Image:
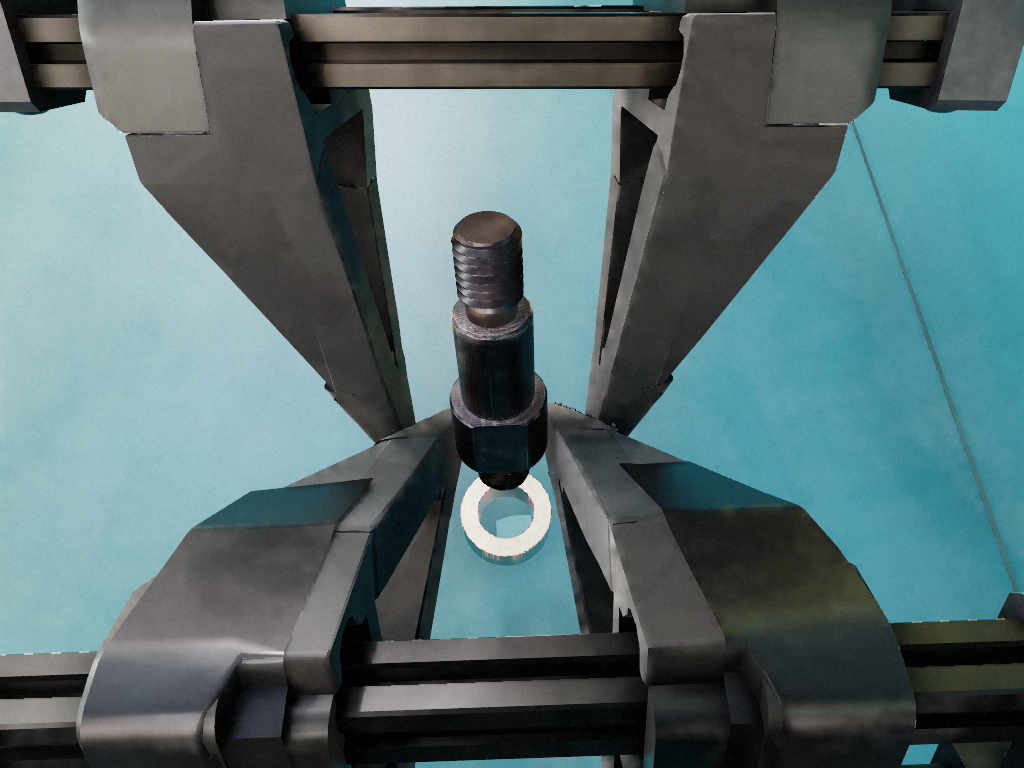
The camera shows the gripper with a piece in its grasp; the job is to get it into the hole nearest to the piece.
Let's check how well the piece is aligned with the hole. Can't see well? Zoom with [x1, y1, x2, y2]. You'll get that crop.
[320, 320, 600, 600]
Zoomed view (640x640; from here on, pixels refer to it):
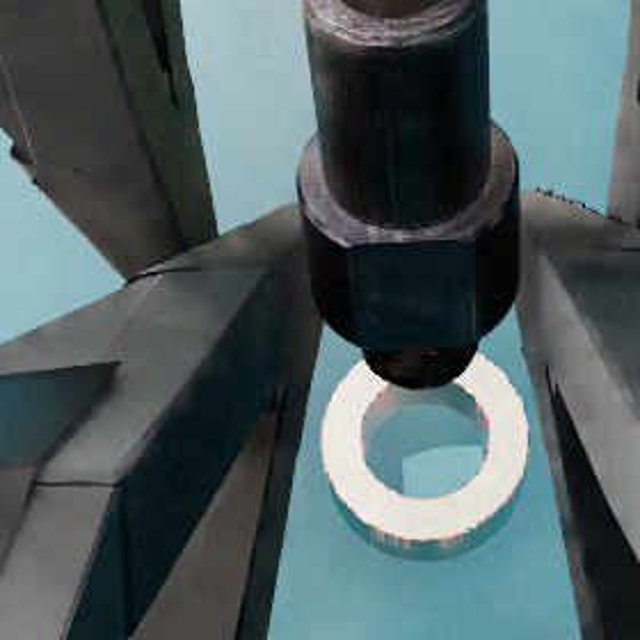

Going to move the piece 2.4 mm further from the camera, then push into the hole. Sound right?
No. Tilt the piece's back end 16 degrees nearer to the camera, pivoting on its leading end. Then make that move, and slide it straight in.
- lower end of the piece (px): (418, 349)
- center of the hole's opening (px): (425, 436)
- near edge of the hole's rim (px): (428, 499)
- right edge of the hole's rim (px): (489, 432)
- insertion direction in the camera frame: [0.01, 0.48, 0.88]
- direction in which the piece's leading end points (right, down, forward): [0.04, 0.70, 0.72]
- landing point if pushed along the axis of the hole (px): (424, 455)
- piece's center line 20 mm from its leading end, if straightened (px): (414, 267)
